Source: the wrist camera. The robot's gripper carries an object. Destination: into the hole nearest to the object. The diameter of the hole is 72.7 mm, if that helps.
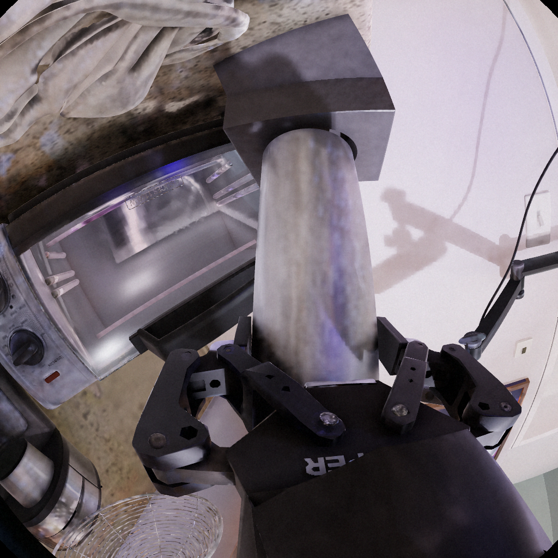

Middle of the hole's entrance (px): [313, 156]
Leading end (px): [307, 159]
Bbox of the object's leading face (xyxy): [262, 127, 352, 184]
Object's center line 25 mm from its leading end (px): [309, 185]
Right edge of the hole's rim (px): [357, 154]
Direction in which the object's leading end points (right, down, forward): [0.00, -0.97, 0.24]
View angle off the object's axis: 50°
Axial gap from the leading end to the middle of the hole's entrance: 8.1 mm
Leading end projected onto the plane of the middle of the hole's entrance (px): [307, 151]
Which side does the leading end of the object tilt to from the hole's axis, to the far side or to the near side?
Far side
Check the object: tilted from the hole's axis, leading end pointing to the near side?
No
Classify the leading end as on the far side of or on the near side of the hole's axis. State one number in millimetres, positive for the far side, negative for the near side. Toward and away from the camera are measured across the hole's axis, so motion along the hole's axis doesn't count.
-7.5
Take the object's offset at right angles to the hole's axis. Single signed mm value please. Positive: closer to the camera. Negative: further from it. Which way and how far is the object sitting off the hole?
7.5
